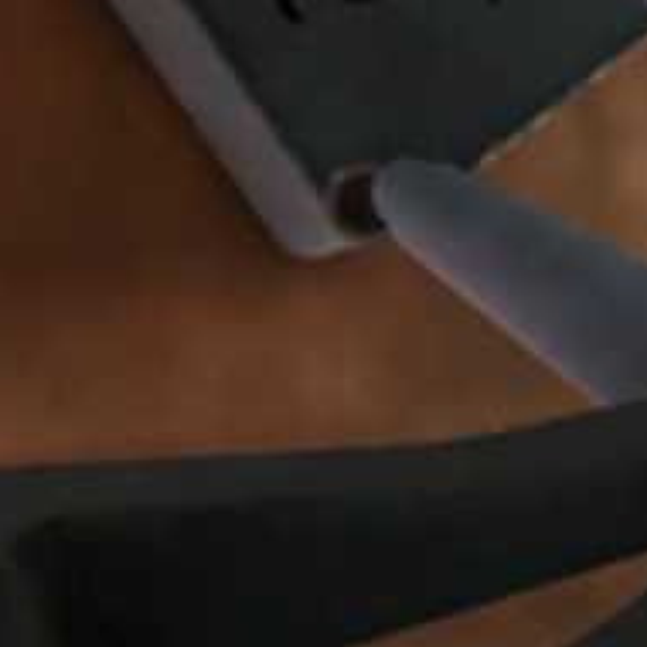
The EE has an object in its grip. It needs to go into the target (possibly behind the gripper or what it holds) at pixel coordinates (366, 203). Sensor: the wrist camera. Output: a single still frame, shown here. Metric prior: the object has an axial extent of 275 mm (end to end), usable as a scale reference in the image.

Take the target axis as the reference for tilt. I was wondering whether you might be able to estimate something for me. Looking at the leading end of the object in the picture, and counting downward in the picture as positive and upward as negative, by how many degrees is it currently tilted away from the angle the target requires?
-13°
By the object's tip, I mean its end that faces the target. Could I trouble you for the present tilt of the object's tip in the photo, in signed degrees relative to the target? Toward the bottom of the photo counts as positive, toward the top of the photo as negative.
-13°
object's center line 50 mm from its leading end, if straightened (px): (497, 167)
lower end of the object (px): (405, 192)
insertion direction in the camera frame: [-0.30, 0.18, 0.94]
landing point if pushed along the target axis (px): (366, 202)
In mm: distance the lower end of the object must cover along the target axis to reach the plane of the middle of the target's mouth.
Unclear from nearly end-on: roughly 14 to 41 mm. A side view would help.
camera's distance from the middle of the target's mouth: 25.1 cm
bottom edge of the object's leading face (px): (402, 226)
